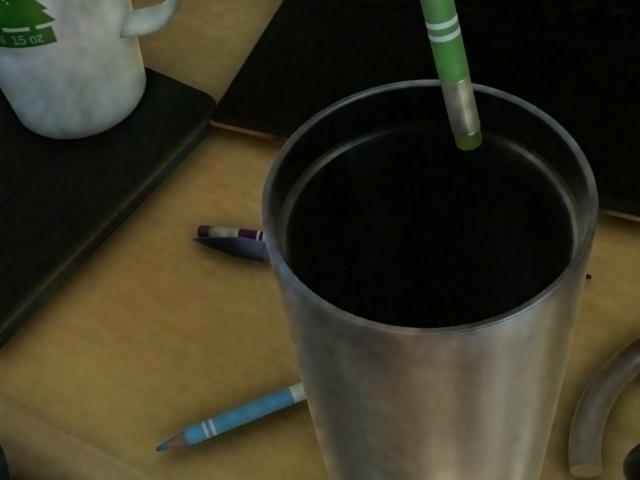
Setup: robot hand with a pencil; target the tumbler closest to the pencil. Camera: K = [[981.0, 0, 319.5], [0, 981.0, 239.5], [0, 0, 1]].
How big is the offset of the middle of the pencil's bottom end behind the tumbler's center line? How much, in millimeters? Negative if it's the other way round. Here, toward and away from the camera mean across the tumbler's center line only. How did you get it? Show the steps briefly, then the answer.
Bottom at (470, 145), tumbler at (426, 192)
Gap along the axis ≈ 6.3 mm
Pushed straight in, it lands at (469, 163)
Its miss has a component of 29.4 px away from the viewer
Scale that way ≈ 3.13 px/mm
Offset = 29.4 / 3.13 = 9.4 mm
=> 9.4

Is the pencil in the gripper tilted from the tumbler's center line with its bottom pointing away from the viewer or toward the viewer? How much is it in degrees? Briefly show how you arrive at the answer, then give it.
Bottom at (470, 145)
30 mm back along its center line: (444, 33)
If it were straight, that would be at (472, 47)
The difference has a component of 19.0 px away from the viewer
At about 3.08 px/mm, that's 19.0 / 3.08 = 6.2 mm
Its tail end leans asin(6.2 / 30) = 12° that way, so its bottom points toward the viewer
=> 12 degrees toward

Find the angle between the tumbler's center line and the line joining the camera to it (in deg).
41

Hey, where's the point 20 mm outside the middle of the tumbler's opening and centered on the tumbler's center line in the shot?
(424, 133)
